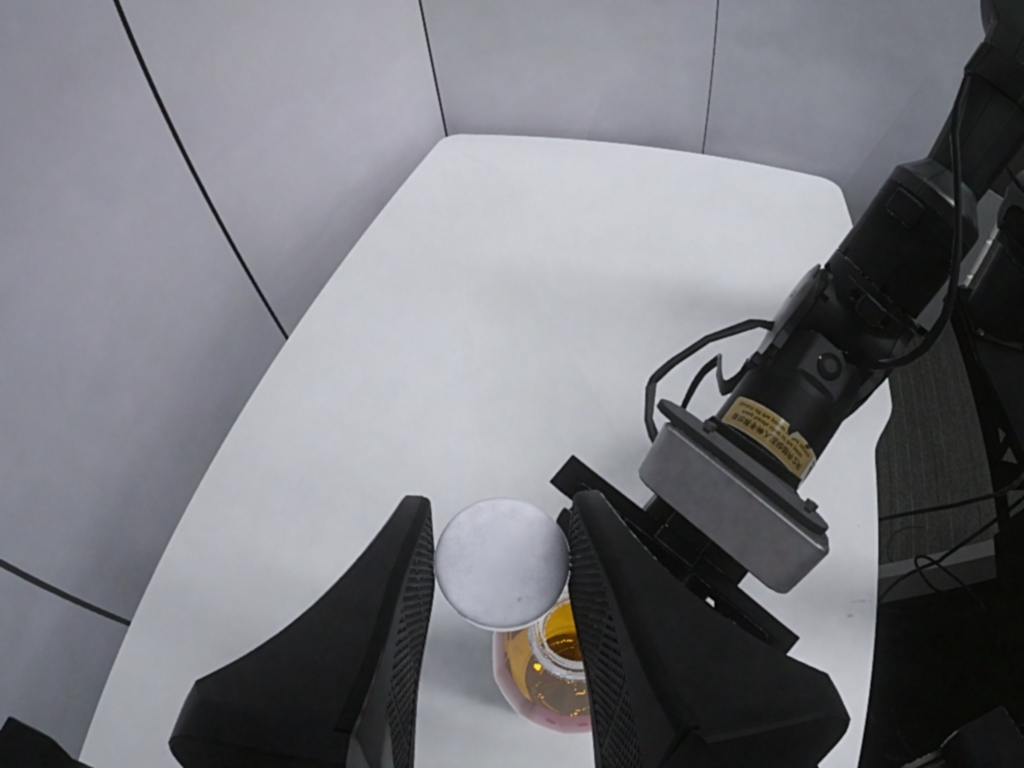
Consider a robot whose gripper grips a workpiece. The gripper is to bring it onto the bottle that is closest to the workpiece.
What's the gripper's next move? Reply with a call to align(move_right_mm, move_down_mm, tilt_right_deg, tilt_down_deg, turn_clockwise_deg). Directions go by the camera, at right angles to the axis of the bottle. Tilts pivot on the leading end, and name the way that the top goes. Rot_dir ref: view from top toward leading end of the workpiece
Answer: align(18.1, 10.5, -6, -6, 0)
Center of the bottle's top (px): (579, 622)
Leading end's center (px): (502, 569)
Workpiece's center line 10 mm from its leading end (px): (502, 562)
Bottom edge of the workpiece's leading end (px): (502, 631)
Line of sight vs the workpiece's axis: 10 degrees
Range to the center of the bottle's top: 14.2 cm

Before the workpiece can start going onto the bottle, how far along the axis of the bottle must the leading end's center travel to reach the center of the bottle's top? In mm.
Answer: Can't tell exactly when looking along the axis: probably 9 to 24 mm. A side view would help.
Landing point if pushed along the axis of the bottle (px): (511, 587)
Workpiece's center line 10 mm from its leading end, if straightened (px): (497, 557)
